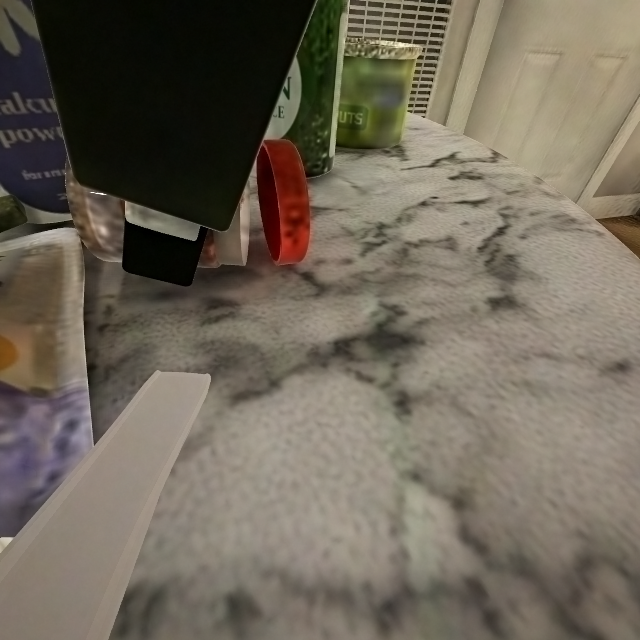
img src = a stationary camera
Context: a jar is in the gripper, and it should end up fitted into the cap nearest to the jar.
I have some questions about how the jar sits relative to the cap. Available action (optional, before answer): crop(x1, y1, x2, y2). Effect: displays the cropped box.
crop(50, 100, 300, 350)
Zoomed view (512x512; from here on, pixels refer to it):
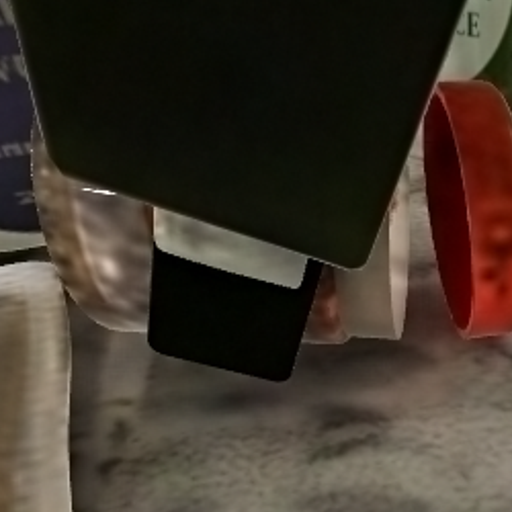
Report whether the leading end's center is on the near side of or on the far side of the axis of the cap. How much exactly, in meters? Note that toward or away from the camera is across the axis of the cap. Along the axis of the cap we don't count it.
Can't tell exactly from this view: somewhere between 0.0030 m to the near side and 0.0070 m to the far side. I'd look again from closer, or from another side.
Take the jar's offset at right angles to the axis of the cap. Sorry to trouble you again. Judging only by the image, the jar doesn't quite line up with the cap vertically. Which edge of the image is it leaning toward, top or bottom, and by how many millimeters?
Bottom, 0.7 mm
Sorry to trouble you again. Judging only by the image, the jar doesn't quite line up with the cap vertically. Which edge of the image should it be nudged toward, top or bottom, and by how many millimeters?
Top, 0.7 mm
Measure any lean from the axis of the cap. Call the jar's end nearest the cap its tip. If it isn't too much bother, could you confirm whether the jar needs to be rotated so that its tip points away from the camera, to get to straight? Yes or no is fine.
Yes
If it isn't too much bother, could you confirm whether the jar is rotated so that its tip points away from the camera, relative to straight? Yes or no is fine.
No
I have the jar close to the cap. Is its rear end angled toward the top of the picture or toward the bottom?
Top
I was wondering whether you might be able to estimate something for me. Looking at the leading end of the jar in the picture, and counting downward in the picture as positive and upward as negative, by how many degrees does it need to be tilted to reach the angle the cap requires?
-9°
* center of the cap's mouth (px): (446, 218)
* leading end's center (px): (401, 226)
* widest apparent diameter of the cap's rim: 240 px
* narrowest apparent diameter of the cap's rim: 38 px
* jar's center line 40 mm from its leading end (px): (162, 207)
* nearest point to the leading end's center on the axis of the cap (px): (400, 222)
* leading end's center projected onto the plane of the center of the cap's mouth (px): (446, 222)
